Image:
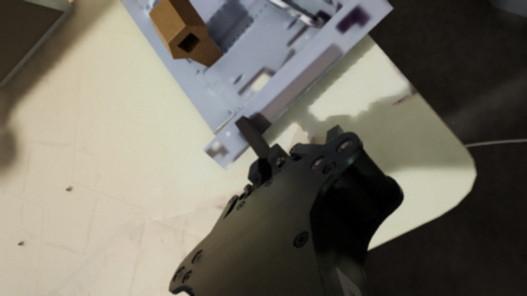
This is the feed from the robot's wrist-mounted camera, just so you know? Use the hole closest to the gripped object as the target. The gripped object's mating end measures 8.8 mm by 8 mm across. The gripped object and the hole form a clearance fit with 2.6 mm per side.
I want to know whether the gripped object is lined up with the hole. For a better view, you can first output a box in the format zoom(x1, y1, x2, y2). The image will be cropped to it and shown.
zoom(120, 0, 320, 200)
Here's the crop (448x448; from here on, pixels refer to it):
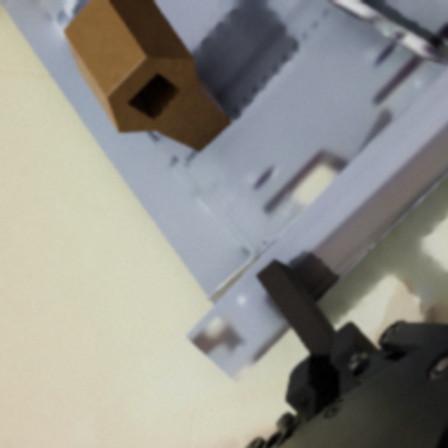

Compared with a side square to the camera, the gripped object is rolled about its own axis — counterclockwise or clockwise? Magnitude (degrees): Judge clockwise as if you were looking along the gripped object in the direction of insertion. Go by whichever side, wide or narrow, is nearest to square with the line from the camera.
Counterclockwise, 16°

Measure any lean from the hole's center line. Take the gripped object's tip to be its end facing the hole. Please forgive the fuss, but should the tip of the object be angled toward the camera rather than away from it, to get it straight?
Yes

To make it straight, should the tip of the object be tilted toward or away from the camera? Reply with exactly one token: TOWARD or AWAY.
TOWARD

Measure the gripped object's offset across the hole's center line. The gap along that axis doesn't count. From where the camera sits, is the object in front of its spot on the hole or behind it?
behind

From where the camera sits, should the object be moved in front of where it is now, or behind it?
in front
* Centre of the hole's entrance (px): (156, 97)
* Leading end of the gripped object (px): (271, 269)
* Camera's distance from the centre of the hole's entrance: 19.6 cm
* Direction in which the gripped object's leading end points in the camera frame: [-0.54, -0.78, 0.32]
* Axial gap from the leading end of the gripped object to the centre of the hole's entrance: 65.7 mm
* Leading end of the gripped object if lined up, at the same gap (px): (269, 266)
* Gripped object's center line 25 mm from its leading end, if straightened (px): (318, 339)
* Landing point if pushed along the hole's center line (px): (160, 103)
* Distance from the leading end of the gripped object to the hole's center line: 3.6 mm
